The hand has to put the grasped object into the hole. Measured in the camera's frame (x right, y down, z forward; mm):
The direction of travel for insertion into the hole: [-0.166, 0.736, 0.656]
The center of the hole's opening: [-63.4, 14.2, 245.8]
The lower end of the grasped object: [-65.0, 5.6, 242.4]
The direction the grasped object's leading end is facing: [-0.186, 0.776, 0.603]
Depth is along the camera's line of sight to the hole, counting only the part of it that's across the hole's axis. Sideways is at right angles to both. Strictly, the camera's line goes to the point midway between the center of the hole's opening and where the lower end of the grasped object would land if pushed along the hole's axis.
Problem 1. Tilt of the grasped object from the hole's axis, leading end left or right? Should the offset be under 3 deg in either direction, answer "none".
none

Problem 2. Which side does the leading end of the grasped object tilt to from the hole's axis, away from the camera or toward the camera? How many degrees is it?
3 deg toward

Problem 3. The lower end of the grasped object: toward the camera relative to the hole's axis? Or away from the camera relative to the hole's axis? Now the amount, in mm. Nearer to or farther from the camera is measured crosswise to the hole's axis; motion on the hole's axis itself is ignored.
3.8 mm away

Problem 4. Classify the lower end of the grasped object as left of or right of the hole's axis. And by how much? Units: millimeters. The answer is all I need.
2.3 mm left
